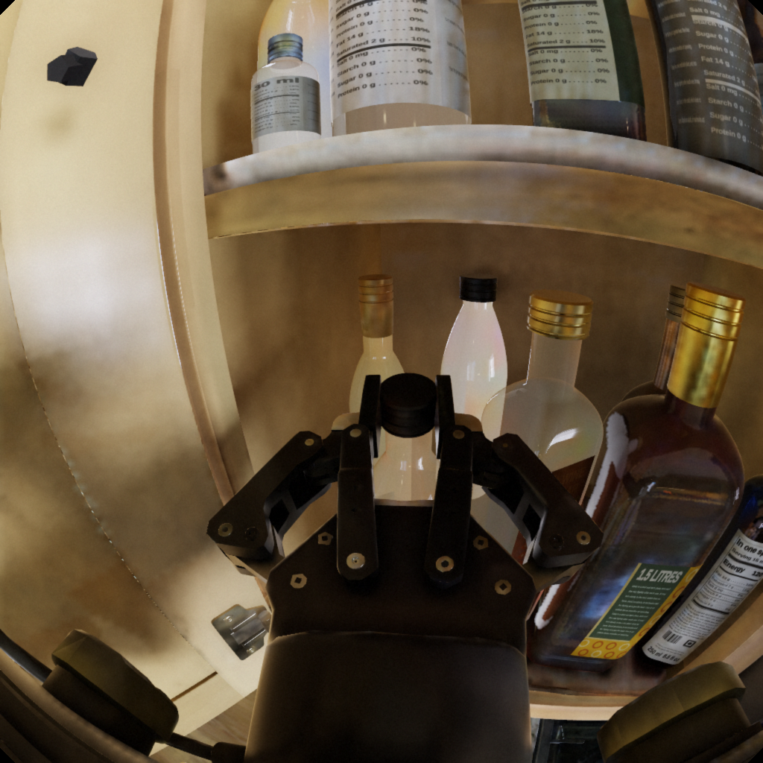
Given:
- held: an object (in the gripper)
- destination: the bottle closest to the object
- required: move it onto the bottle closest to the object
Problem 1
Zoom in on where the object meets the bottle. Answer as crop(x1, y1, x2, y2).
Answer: crop(370, 360, 470, 460)
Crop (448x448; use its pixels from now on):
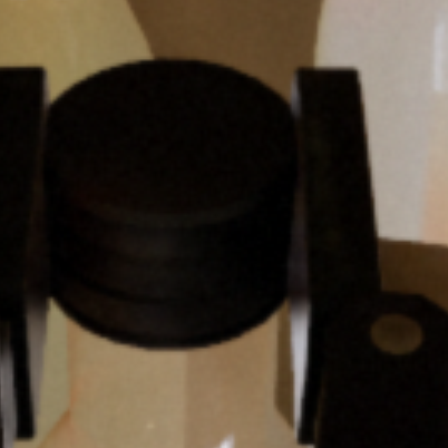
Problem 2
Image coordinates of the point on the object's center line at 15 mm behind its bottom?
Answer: [169, 159]
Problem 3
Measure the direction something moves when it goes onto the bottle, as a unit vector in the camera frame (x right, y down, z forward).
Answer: [0.04, 0.91, 0.42]
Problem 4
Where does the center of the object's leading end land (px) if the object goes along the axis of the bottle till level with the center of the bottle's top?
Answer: [170, 298]
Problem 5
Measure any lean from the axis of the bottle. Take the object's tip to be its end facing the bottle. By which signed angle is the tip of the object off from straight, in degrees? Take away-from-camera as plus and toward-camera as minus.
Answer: +11.4°
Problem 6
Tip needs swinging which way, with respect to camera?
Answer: Toward the camera.
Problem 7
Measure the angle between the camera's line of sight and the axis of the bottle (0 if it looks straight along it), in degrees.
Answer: 58.3 degrees
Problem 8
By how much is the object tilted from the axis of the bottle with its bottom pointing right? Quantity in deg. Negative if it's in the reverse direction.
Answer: +0.1
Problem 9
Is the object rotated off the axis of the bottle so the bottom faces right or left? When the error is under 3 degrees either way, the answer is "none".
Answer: none
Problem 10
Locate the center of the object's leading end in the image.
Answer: [170, 261]
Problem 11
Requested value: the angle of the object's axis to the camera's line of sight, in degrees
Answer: 48.2 degrees
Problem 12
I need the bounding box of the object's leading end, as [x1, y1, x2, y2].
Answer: [41, 180, 298, 351]
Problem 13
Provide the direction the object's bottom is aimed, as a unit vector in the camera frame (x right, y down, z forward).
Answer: [0.05, 0.81, 0.59]
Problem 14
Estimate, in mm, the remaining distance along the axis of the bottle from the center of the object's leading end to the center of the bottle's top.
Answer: 5.0 mm
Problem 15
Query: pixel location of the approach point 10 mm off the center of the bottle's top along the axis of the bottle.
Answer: [172, 221]
